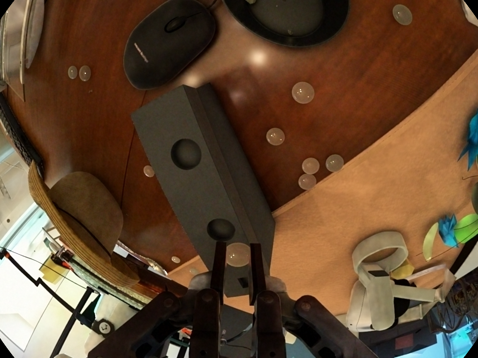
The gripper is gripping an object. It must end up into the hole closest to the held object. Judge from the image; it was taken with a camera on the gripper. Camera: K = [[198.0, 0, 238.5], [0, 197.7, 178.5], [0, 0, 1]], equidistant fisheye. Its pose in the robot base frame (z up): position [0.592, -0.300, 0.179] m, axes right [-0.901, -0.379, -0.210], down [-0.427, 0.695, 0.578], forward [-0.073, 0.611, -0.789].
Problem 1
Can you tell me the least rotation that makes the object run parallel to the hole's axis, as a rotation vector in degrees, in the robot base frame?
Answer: [-1, 4, 1]
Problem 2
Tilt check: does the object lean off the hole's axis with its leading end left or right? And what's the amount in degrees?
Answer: Left, 4 degrees
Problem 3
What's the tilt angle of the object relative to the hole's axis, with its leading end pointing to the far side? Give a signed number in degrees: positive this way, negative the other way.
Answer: 0
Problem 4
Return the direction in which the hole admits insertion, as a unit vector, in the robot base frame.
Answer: [0.00, 0.30, -0.95]
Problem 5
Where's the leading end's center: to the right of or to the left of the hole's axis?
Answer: Right
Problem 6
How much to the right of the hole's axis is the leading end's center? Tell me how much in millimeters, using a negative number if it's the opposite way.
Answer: 15
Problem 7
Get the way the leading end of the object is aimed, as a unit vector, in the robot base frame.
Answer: [0.07, 0.32, -0.94]
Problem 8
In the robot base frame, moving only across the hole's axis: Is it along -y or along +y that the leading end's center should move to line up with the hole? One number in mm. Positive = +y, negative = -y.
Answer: 4
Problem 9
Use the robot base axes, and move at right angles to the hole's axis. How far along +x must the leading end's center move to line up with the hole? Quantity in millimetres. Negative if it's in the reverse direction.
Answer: 15
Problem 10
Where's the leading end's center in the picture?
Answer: [237, 251]
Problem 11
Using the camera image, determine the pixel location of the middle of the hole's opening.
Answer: [220, 230]
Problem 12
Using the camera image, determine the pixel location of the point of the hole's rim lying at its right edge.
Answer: [235, 233]
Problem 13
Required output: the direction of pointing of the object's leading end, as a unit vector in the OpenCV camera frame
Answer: [0.01, -0.35, 0.93]
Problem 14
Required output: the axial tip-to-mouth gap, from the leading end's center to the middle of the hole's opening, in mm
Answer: 20 mm
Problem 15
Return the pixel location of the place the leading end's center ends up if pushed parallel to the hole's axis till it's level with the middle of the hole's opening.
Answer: [240, 234]
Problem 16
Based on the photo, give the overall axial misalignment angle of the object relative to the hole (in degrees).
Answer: 4 degrees
